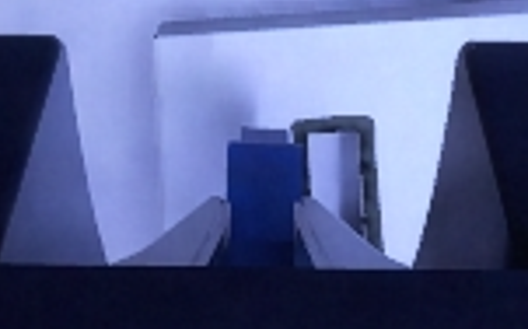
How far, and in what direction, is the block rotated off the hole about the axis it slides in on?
6 degrees clockwise
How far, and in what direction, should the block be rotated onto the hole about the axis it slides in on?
6 degrees counterclockwise
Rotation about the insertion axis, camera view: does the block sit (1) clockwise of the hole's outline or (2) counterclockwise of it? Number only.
1
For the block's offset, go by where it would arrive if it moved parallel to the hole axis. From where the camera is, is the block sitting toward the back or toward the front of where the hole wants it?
front
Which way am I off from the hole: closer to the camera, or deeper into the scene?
Closer to the camera.
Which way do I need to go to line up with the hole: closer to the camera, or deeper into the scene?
Deeper into the scene.
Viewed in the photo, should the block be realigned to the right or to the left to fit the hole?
Right
